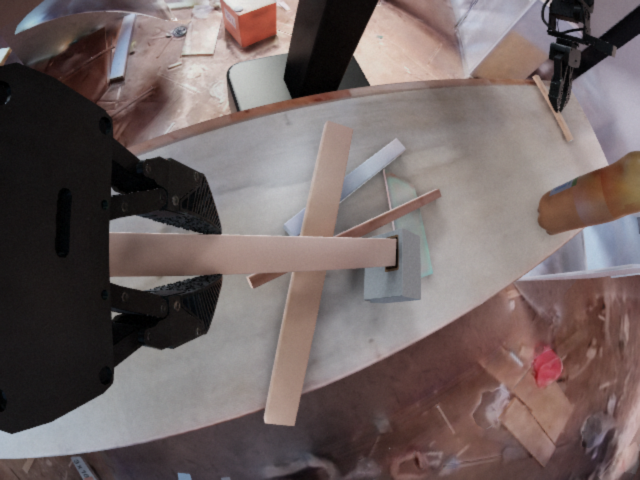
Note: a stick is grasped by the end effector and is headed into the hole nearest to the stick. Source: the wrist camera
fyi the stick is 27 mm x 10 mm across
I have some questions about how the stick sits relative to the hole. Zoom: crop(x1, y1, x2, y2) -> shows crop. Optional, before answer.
crop(310, 170, 430, 290)
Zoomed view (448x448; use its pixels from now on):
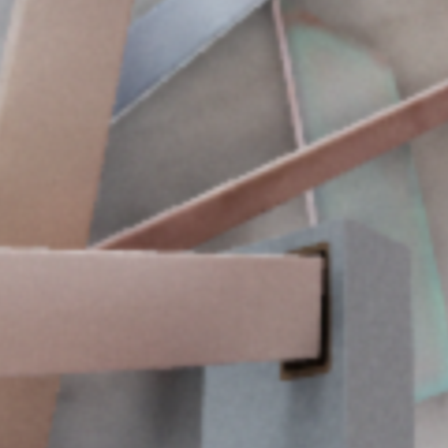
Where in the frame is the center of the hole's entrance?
[305, 311]
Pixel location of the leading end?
[306, 306]
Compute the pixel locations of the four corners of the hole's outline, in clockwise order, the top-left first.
[283, 260], [326, 249], [327, 364], [283, 372]
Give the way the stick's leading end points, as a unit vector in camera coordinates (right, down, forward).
[0.82, 0.01, 0.58]
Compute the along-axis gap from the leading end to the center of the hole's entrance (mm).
3 mm
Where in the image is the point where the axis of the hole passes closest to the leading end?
[297, 308]
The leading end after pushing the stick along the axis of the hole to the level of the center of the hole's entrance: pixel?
[314, 309]
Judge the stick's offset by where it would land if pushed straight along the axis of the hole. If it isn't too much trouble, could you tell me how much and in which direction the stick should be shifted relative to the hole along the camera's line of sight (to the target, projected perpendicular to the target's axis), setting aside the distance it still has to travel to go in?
3 mm away from the camera
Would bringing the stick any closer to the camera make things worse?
Yes
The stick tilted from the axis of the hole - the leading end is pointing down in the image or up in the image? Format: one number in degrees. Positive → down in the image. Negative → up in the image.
-14
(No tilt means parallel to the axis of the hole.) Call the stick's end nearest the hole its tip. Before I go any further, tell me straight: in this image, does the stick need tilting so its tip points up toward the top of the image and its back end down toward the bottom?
No
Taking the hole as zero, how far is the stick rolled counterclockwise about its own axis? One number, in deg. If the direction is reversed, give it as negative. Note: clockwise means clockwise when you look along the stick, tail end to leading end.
-14
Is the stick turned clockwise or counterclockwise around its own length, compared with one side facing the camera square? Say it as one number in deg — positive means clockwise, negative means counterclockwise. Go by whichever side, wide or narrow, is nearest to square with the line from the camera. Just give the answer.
4
